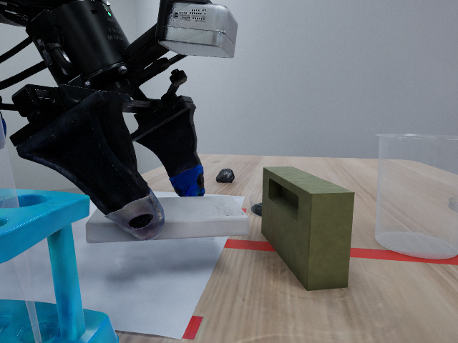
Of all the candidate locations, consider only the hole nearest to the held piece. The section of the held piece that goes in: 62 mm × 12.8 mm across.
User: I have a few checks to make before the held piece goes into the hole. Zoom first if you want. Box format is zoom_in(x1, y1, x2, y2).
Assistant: zoom_in(100, 63, 380, 343)
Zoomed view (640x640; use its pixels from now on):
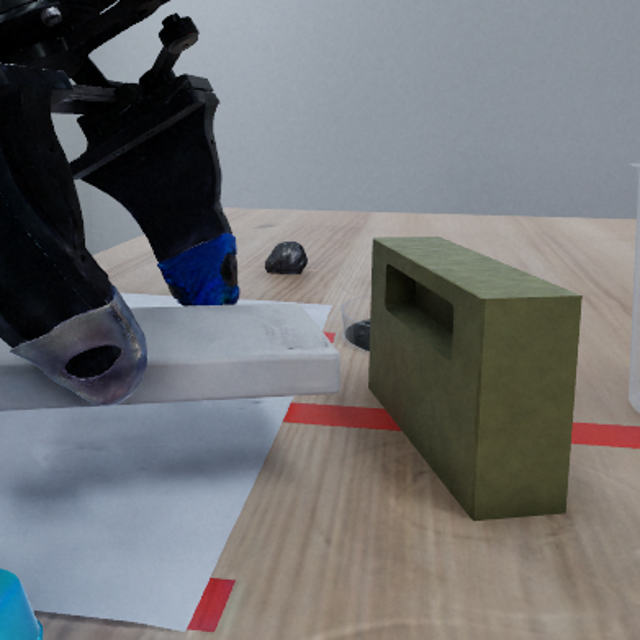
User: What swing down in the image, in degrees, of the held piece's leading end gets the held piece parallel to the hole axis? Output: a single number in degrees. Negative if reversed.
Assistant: -0.2
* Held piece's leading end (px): (320, 343)
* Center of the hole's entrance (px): (414, 306)
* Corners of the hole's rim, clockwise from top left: (386, 262), (454, 304), (451, 363), (384, 308)
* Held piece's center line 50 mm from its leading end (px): (164, 349)
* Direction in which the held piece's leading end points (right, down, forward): [0.98, -0.01, 0.18]
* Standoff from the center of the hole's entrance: 32.2 mm
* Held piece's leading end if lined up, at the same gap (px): (320, 309)
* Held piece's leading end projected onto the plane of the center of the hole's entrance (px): (415, 339)
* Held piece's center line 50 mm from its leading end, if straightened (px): (164, 349)
